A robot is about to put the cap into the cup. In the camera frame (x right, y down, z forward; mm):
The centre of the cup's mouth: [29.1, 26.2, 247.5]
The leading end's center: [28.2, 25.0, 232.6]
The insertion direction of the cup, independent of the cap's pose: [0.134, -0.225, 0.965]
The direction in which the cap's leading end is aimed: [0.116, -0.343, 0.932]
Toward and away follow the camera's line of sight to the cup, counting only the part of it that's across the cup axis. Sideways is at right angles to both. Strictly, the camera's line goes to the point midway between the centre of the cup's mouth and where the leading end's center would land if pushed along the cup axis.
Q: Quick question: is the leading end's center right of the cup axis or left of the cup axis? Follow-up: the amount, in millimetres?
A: right, 1.0 mm
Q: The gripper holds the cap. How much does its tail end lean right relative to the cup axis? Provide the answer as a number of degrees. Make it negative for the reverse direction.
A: +1
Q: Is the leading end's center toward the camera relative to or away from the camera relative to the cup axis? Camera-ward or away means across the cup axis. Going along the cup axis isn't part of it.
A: toward
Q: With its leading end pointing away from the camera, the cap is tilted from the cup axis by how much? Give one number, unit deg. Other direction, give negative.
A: -7
